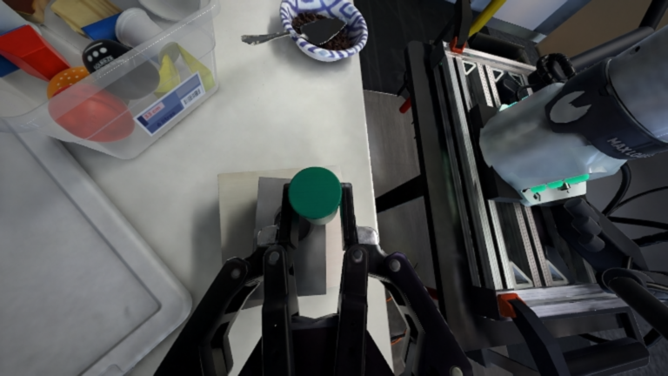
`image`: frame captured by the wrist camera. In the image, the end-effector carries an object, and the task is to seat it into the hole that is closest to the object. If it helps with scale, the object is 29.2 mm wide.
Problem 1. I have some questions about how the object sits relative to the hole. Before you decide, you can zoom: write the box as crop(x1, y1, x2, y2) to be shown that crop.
crop(220, 120, 390, 290)
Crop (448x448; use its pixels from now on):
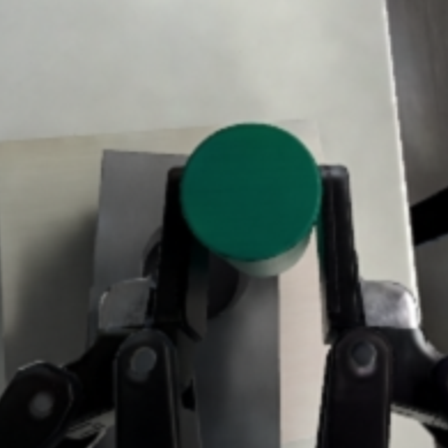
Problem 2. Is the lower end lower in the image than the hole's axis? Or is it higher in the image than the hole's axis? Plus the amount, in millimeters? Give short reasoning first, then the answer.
Lower end at (264, 229), hole at (197, 265)
Gap along the axis ≈ 5.4 mm
Pushed straight in, it lands at (260, 232)
Its miss has a component of 35.1 px toward the top of the picture
Scale that way ≈ 3.17 px/mm
Offset = 35.1 / 3.17 = 11.1 mm
Answer: 11.1 mm higher
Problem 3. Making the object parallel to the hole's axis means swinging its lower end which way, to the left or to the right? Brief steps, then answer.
Lower end at (264, 229)
50 mm back along its center line: (254, 199)
If it were straight, that would be at (305, 187)
The difference has a component of 50.2 px to the left
At about 4.33 px/mm, that's 50.2 / 4.33 = 11.6 mm
Its upper end leans asin(11.6 / 50) = 13° that way, so its lower end points to the right
Answer: left
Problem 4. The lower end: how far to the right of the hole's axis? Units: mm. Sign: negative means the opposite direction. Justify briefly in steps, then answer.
Lower end at (264, 229), hole at (197, 265)
Gap along the axis ≈ 5.4 mm
Pushed straight in, it lands at (260, 232)
Its miss has a component of 62.2 px to the right
Scale that way ≈ 3.18 px/mm
Offset = 62.2 / 3.18 = 19.6 mm
Answer: +19.6
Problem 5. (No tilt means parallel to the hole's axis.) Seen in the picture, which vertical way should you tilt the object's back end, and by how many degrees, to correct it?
Up, 4°
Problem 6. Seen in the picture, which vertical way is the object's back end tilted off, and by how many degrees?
Down, 4°
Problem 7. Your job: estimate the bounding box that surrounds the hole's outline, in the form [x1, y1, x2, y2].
[140, 212, 251, 321]
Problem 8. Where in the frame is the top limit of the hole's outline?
(200, 212)
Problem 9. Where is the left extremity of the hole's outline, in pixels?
(140, 263)
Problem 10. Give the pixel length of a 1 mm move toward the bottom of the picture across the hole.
3.3
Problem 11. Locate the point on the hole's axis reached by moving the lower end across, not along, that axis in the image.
(198, 262)
